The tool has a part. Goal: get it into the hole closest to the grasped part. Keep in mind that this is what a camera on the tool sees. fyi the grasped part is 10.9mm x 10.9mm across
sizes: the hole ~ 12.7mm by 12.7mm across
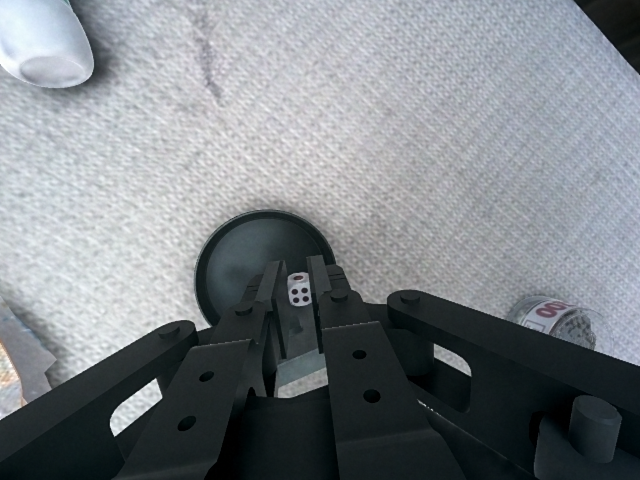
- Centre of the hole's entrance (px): (287, 327)
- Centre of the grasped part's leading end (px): (301, 299)
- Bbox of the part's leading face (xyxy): [289, 291, 314, 308]
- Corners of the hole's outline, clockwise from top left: (271, 324), (297, 314), (303, 330), (275, 342)
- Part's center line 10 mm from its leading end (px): (298, 279)
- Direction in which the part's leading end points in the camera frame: [0.11, 0.93, 0.35]
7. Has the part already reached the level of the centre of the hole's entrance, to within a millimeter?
No
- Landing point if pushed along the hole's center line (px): (307, 316)
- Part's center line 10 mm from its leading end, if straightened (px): (295, 280)
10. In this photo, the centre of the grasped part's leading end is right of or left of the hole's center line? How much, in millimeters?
Right, 10.0 mm
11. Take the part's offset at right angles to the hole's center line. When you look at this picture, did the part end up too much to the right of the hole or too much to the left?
right
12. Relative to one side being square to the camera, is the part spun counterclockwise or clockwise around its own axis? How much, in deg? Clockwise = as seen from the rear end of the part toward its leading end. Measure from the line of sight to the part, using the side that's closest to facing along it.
Clockwise, 3°
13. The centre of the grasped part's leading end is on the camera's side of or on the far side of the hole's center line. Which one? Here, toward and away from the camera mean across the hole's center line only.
Far side
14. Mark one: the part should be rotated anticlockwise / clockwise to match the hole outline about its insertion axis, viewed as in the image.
anticlockwise
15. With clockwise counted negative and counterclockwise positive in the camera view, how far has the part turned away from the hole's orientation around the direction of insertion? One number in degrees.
-13°
